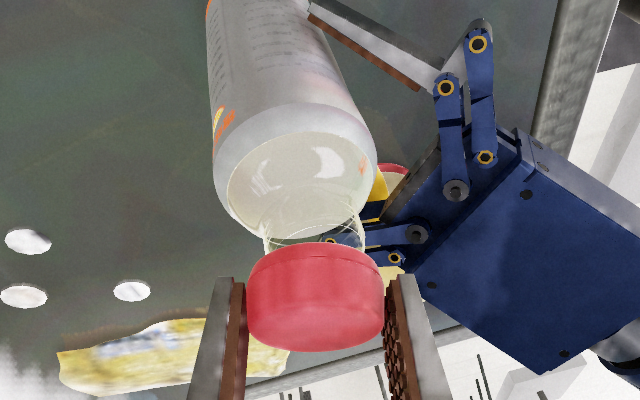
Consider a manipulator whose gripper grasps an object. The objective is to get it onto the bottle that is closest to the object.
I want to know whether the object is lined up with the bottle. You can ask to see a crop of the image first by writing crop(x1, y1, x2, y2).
crop(190, 180, 400, 390)
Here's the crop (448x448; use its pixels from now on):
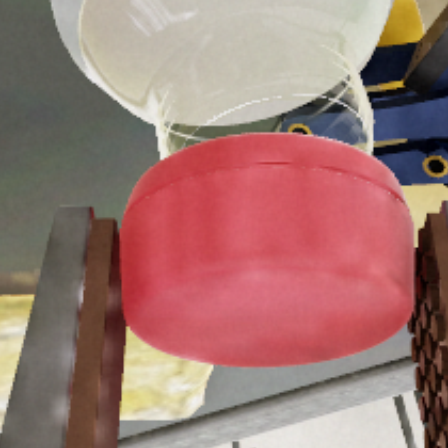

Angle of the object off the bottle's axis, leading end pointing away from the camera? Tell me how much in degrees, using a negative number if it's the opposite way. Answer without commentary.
-6

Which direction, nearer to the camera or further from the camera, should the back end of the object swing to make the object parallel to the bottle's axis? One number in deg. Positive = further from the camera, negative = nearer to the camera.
-6

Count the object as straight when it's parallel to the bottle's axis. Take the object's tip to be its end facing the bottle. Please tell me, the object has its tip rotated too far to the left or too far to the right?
Too far to the right.

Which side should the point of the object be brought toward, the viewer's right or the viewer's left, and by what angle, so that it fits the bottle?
The viewer's left, 10°

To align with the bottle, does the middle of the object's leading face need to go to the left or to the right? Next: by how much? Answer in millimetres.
2.1 mm right
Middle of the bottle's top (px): (273, 162)
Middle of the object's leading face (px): (266, 197)
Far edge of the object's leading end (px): (282, 253)
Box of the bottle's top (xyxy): [170, 92, 373, 223]
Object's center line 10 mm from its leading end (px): (268, 265)
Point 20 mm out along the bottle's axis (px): (304, 286)
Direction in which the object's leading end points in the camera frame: [-0.03, -0.80, 0.60]
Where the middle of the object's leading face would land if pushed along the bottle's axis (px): (258, 165)
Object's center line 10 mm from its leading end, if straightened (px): (280, 260)
